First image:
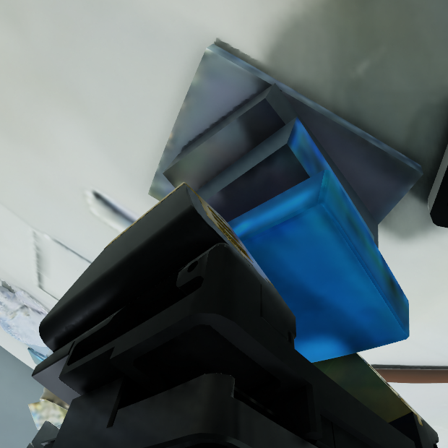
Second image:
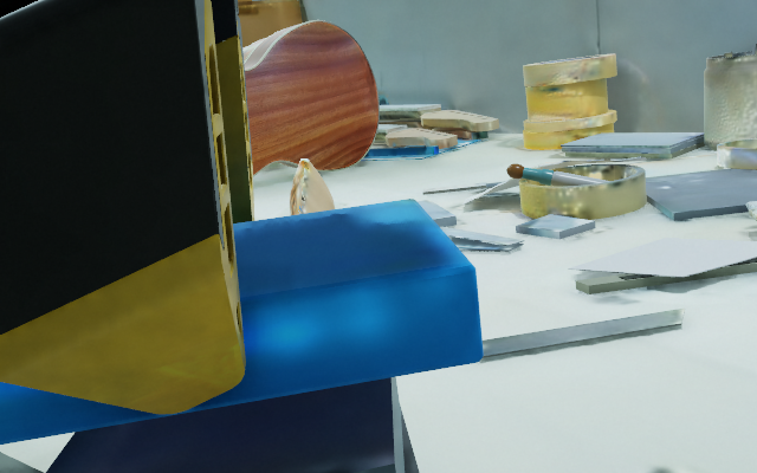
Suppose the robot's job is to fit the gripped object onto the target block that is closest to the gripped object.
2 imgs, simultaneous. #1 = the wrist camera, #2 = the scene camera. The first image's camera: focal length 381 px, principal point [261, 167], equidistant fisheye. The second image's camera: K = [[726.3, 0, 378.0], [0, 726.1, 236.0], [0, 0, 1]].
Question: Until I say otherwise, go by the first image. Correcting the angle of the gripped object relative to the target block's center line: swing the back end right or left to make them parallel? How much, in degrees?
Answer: 1° right
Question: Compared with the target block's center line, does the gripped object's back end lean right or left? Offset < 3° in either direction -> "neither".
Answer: neither
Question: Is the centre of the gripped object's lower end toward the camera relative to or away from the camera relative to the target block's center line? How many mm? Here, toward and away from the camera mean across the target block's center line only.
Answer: 4.6 mm away
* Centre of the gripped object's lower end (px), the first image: [271, 283]
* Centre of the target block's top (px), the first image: [266, 249]
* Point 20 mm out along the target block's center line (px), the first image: [254, 283]
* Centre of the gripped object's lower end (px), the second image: [226, 341]
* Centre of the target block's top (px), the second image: [236, 413]
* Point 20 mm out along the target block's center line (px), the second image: [219, 324]
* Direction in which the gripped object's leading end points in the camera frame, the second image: [0.12, 0.96, 0.24]
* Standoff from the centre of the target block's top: 13.4 mm
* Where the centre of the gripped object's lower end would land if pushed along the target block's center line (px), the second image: [237, 398]
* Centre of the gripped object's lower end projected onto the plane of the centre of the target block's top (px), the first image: [277, 260]
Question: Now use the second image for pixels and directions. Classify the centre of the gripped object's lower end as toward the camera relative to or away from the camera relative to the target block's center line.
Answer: Away
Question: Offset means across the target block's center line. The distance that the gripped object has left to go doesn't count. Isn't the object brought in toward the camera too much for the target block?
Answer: No
